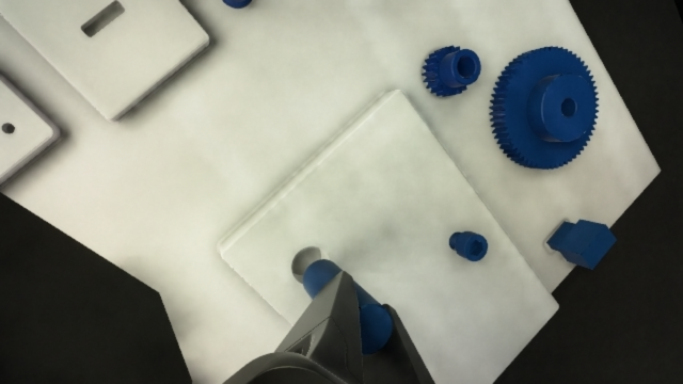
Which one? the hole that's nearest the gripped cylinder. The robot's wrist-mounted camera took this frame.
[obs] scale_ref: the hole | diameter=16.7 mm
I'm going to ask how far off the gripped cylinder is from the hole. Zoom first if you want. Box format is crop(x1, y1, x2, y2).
crop(260, 200, 410, 350)
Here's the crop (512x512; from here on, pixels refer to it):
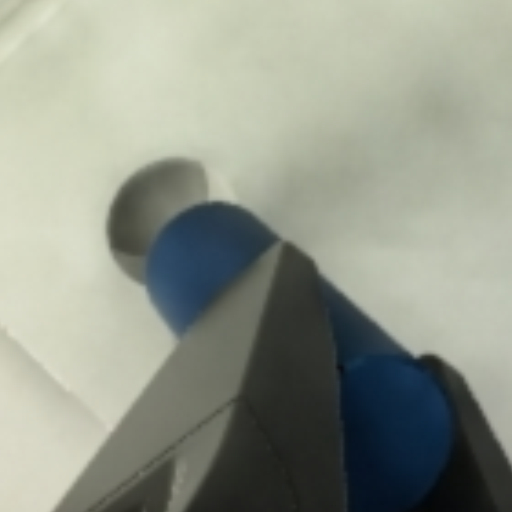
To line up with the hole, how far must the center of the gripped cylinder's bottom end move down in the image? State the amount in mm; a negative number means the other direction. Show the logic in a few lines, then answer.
Leading end at (209, 266), hole at (173, 224)
Gap along the axis ≈ 12.8 mm
Pushed straight in, it lands at (182, 235)
Its miss has a component of 12.3 px down in the image
Scale that way ≈ 7.69 px/mm
Offset = 12.3 / 7.69 = 1.6 mm
Final answer: -1.6
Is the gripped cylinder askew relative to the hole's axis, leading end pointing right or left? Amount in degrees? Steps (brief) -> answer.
Leading end at (209, 266)
30 mm back along its center line: (297, 362)
If it were straight, that would be at (291, 358)
The difference has a component of 5.9 px right
At about 9.61 px/mm, that's 5.9 / 9.61 = 0.6 mm
Its tail end leans asin(0.6 / 30) = 1° that way, so its leading end points left
Final answer: Left, 1 degree
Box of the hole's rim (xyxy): [108, 158, 236, 289]
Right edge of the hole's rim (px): (237, 218)
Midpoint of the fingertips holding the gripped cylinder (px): (319, 324)
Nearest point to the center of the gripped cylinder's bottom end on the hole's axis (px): (200, 254)
